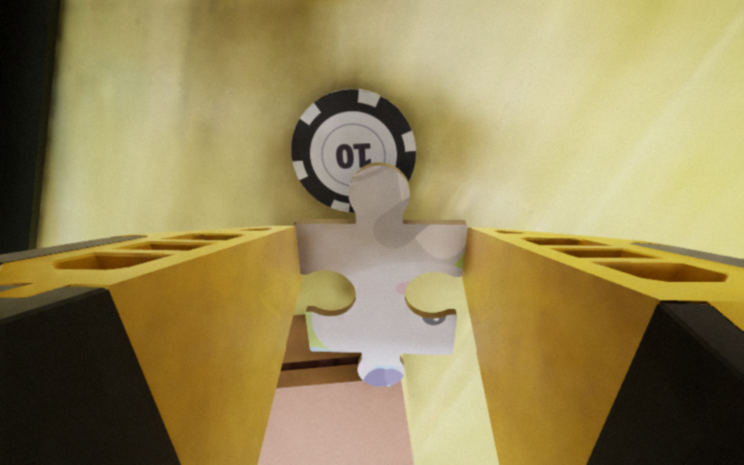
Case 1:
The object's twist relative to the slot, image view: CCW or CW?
CW
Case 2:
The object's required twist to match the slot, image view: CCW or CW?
CCW
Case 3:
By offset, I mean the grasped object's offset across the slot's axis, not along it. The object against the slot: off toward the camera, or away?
toward the camera
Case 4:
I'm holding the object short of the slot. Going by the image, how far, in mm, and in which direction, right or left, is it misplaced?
20 mm, right
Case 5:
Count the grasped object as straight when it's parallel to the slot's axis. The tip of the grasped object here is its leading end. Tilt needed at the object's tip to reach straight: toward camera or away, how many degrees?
Toward, 2°
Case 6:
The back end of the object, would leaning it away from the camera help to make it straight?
Yes
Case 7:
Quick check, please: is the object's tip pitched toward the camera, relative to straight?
No
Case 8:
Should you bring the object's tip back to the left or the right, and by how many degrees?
The right, 7°
